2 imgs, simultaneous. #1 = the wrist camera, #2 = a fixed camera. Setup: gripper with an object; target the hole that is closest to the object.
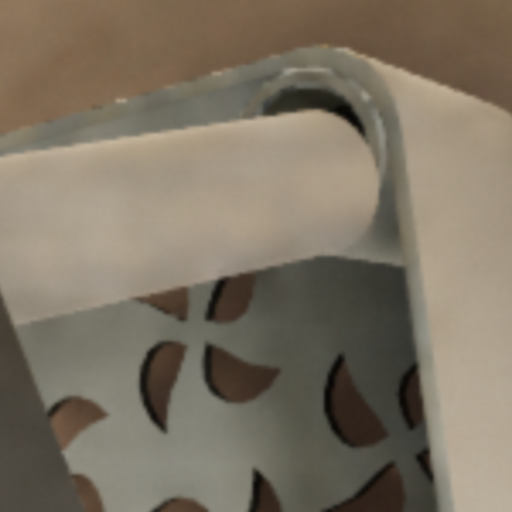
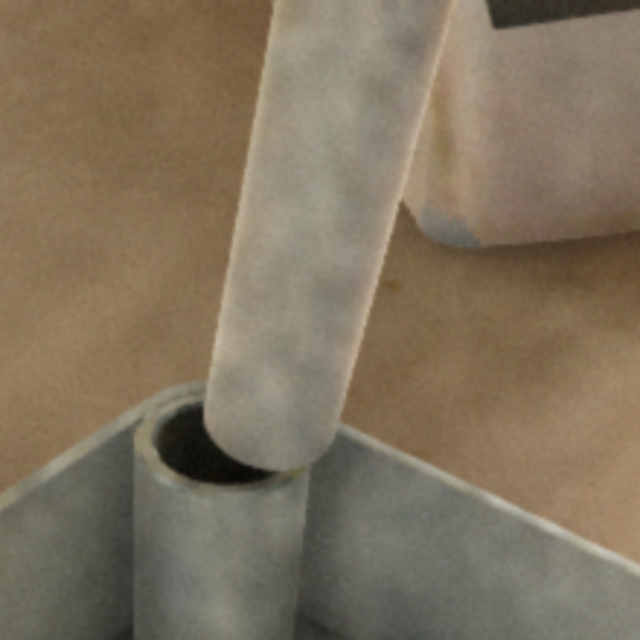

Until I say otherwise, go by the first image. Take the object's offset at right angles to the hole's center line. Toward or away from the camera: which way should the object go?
Away from the camera
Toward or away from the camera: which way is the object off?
Toward the camera
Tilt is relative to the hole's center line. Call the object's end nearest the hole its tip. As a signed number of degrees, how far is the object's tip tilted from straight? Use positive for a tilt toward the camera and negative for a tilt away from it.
+2°
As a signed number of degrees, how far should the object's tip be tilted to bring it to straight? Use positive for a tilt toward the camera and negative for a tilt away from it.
-2°
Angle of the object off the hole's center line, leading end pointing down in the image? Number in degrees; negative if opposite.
-13
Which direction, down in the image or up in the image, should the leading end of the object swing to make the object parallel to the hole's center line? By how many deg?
down, 13°
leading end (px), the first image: (321, 181)
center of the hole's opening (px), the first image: (302, 157)
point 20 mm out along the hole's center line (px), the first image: (166, 128)
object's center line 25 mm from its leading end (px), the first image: (125, 218)
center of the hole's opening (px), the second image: (223, 441)
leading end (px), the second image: (269, 421)
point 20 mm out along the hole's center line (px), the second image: (233, 255)
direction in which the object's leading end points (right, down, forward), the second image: [-0.31, 0.60, 0.74]
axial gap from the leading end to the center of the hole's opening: 2.2 mm
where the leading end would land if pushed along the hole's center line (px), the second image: (268, 440)
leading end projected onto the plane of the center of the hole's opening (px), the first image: (334, 183)
